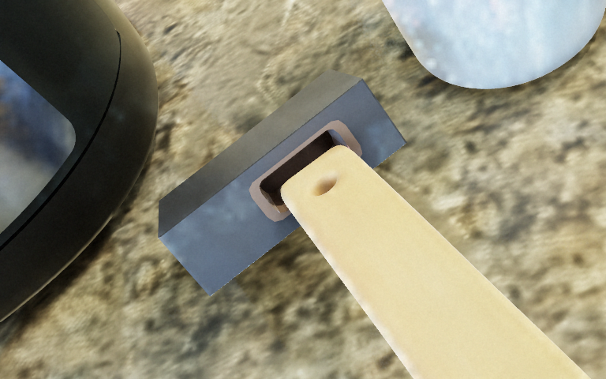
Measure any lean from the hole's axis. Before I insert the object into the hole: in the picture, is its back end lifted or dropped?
Dropped

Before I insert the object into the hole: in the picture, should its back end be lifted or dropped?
Lifted

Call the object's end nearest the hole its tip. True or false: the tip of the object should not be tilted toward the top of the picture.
True

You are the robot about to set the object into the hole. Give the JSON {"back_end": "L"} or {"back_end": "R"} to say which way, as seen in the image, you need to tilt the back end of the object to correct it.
{"back_end": "L"}

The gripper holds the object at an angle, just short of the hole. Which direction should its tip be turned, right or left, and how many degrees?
Right, 5.2 degrees

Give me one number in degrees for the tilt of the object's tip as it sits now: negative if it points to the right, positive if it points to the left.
+5.2°

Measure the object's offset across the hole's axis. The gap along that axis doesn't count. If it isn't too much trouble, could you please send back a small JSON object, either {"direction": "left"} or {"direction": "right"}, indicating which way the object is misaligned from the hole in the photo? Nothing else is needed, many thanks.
{"direction": "right"}

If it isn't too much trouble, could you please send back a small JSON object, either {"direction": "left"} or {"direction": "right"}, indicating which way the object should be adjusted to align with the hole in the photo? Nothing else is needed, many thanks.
{"direction": "left"}
